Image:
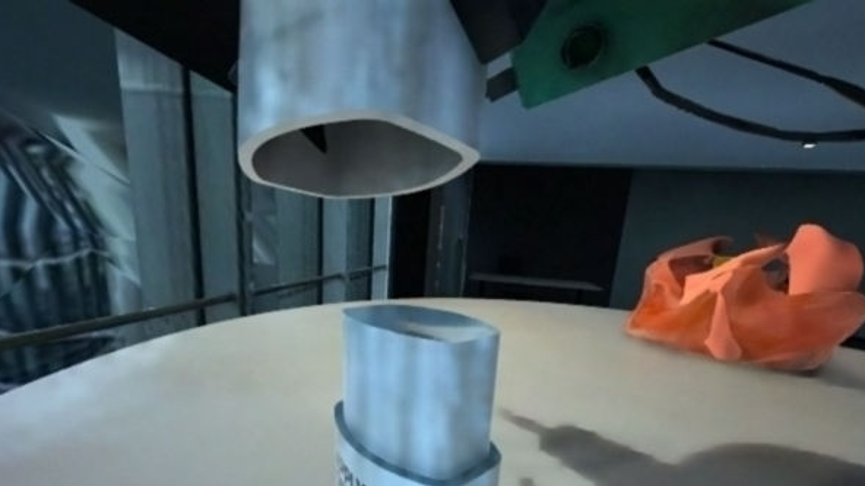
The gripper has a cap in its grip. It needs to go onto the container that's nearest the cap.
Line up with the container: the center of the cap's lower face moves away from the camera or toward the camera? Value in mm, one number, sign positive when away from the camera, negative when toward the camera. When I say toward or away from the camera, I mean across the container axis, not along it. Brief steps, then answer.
Bottom at (346, 172), container at (413, 317)
Gap along the axis ≈ 27.4 mm
Pushed straight on, it lands at (346, 334)
Its miss has a component of 18.0 px toward the camera
Scale that way ≈ 1.17 px/mm
Offset = 18.0 / 1.17 = 15.4 mm
Answer: 15.4
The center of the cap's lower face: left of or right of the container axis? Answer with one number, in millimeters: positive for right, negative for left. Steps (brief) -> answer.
Bottom at (346, 172), container at (413, 317)
Gap along the axis ≈ 27.4 mm
Pushed straight on, it lands at (346, 334)
Its miss has a component of 65.7 px left
Scale that way ≈ 4.97 px/mm
Offset = 65.7 / 4.97 = 13.2 mm
Answer: -13.2
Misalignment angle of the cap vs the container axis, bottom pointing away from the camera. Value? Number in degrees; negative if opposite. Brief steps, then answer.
If it were straight, the cap would be seen about 99° from end-on
It's seen about 106° from end-on
Its top leans 106 - 99 = 7° away from the camera, so its bottom points toward the camera
Answer: -7
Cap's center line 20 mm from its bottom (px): (351, 43)
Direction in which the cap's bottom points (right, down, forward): [-0.06, 0.99, 0.08]
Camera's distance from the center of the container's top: 8.0 cm
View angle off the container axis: 78 deg
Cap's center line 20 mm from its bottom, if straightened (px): (346, 32)
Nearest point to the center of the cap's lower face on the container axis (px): (418, 189)
